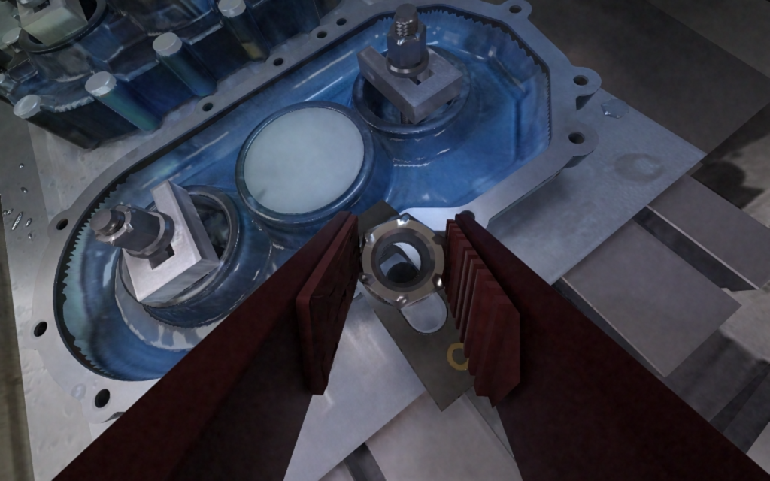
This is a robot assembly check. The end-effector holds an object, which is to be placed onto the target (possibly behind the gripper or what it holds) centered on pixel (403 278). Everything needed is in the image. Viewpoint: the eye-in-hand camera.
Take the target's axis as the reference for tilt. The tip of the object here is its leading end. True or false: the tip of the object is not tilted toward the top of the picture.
False
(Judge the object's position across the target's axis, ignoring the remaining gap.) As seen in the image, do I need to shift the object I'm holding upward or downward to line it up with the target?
downward
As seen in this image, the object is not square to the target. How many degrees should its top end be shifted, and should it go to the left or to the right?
4.4 degrees, to the left
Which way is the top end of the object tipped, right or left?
It's tipped right.
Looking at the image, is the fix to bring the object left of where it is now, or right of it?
The fix is to bring it right.
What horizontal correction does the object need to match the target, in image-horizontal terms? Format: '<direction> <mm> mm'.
right 0.7 mm
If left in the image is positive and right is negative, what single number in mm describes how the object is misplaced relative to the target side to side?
+0.7 mm
